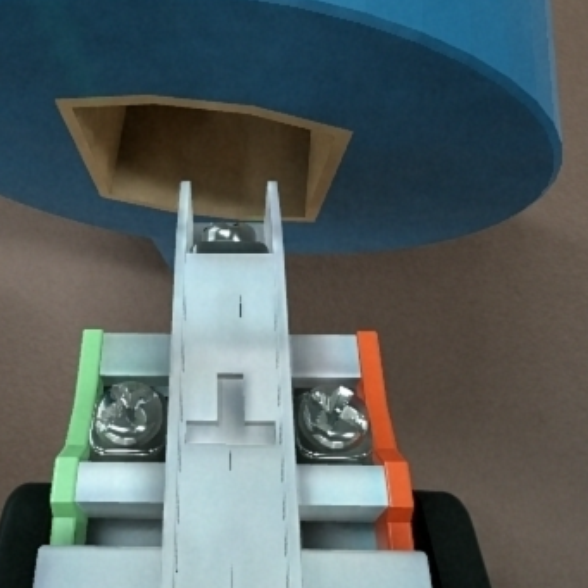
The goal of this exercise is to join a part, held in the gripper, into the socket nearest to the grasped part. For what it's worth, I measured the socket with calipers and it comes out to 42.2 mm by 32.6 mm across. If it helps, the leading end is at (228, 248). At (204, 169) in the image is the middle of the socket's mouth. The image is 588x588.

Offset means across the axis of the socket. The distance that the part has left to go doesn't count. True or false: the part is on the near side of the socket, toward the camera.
True

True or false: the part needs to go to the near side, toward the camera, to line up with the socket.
False

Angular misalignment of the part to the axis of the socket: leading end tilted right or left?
Left

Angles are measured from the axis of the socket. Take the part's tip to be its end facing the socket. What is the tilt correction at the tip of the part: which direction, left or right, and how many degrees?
Right, 5.8°

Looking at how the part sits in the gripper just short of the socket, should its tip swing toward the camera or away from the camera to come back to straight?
Its tip should swing 14.4° toward the camera.

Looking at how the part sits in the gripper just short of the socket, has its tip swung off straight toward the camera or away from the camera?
Its tip has swung 14.4° away from the camera.
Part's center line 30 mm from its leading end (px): (229, 518)
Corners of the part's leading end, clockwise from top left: (180, 175), (277, 175), (264, 304), (191, 303)
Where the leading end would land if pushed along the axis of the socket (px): (239, 153)
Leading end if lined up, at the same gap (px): (192, 258)
